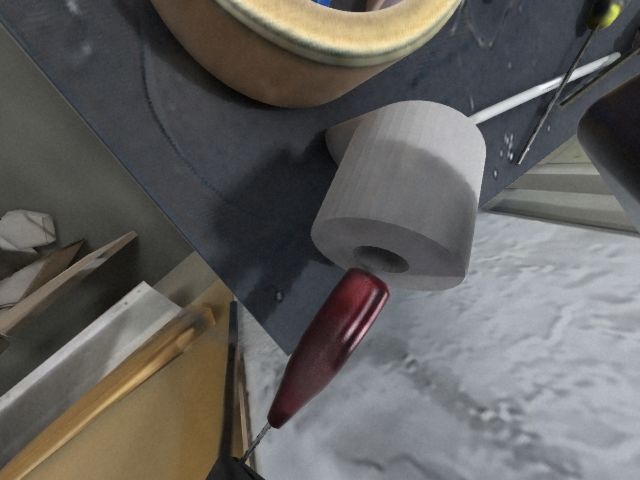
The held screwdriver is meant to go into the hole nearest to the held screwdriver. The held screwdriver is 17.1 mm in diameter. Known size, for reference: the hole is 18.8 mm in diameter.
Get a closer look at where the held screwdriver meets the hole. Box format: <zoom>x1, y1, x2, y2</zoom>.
<zoom>190, 100, 570, 480</zoom>
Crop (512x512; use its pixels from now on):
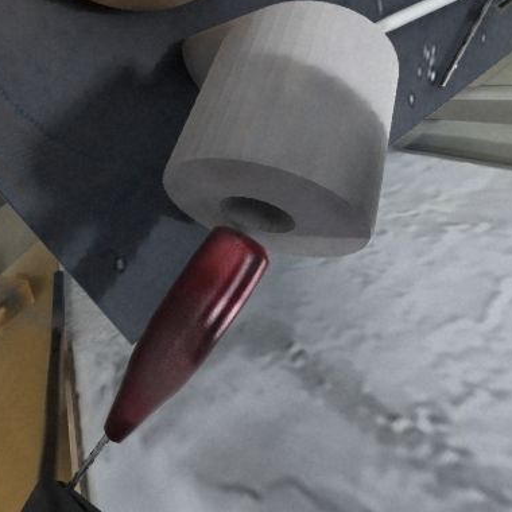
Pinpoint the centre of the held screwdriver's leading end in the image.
(247, 236)
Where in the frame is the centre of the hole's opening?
(255, 215)
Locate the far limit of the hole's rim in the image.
(251, 228)
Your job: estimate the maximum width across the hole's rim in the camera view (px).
80 px
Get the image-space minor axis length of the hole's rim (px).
29 px
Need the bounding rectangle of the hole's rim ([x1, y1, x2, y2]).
[219, 196, 295, 233]
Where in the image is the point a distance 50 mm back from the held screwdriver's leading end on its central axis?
(131, 404)
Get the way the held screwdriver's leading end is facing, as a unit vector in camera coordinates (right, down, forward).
[0.58, -0.82, 0.03]
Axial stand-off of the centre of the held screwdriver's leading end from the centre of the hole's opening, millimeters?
4.7 mm
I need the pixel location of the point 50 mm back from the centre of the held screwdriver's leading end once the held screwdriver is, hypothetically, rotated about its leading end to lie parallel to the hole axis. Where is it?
(174, 471)
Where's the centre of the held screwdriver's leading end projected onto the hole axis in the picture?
(250, 233)
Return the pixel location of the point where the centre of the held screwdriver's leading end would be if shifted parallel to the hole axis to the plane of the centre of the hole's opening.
(253, 219)
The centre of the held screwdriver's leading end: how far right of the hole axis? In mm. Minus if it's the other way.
-0.4
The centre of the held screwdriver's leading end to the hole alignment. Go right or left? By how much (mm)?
Right, 0.4 mm
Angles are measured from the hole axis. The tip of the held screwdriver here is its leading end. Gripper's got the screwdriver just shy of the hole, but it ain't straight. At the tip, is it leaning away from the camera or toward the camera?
Toward
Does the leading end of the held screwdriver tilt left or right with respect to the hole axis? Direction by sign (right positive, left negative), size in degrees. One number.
17
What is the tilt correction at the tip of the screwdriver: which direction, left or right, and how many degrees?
Left, 17°
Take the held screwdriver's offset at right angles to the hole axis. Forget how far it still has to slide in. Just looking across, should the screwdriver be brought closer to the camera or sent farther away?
closer
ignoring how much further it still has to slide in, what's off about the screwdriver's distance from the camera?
it's too far
